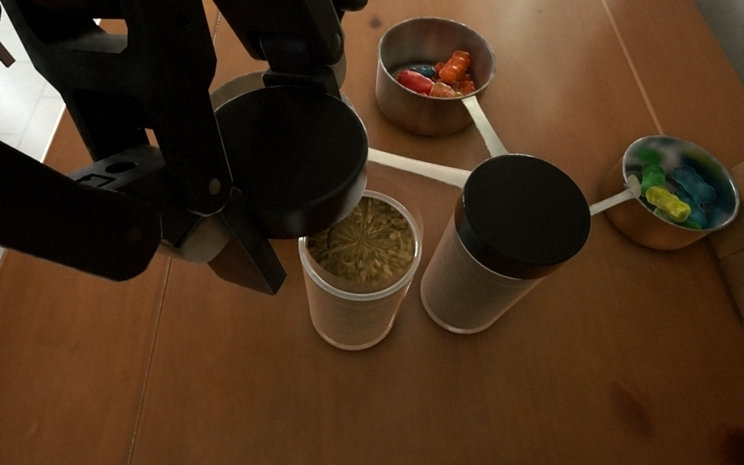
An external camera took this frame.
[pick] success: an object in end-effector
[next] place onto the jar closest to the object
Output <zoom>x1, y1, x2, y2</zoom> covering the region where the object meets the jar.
<zoom>90, 75, 480, 465</zoom>
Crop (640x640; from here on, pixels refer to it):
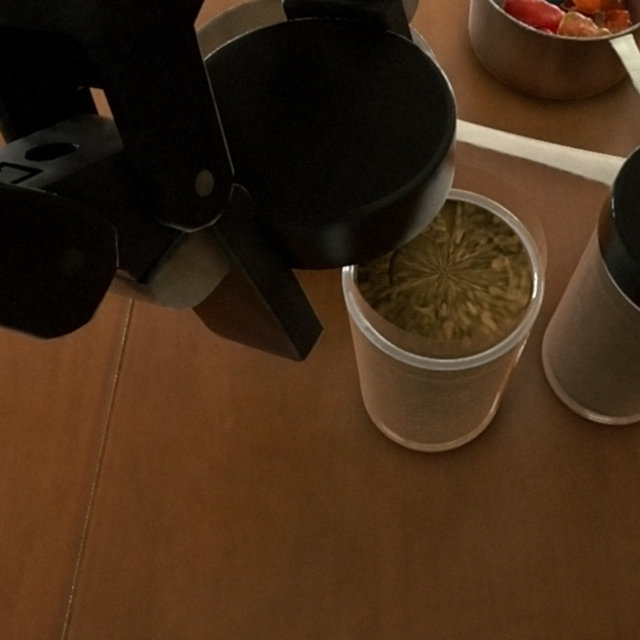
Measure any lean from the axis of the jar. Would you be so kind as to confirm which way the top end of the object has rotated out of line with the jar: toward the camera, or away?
Away
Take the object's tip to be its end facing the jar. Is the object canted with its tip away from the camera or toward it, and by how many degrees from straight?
Tip toward the camera, 5°
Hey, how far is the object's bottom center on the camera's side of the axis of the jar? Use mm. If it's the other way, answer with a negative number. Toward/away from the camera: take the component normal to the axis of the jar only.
-5.8
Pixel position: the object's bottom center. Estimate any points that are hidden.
[325, 160]
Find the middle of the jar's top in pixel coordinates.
[444, 270]
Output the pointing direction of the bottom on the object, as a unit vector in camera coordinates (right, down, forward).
[-0.05, 0.53, 0.84]
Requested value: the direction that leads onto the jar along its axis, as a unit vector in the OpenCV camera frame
[-0.07, 0.47, 0.88]
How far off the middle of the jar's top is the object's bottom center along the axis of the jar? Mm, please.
31.9 mm
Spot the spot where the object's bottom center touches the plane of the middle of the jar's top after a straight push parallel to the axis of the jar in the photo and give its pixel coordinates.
[340, 248]
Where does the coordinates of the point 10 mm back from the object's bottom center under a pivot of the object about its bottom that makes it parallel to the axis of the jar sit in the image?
[319, 123]
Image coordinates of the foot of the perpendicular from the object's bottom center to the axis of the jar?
[454, 186]
